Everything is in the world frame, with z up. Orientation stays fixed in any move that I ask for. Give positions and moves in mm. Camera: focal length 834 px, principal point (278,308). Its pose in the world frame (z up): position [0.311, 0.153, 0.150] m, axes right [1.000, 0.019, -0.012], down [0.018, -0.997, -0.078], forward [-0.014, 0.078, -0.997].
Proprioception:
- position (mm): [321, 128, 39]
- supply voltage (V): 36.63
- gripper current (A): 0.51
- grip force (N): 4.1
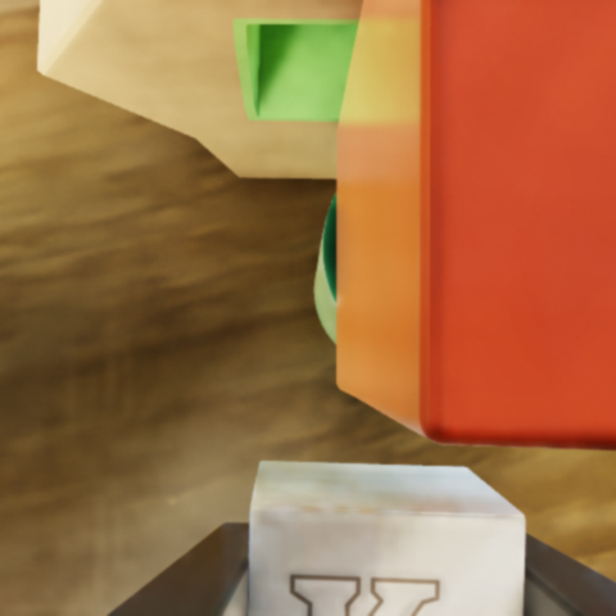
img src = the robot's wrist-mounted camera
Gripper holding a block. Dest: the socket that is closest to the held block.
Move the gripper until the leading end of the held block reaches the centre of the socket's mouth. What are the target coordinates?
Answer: [320, 177, 48]
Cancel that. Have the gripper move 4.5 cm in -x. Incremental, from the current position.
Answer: [-45, 0, 0]
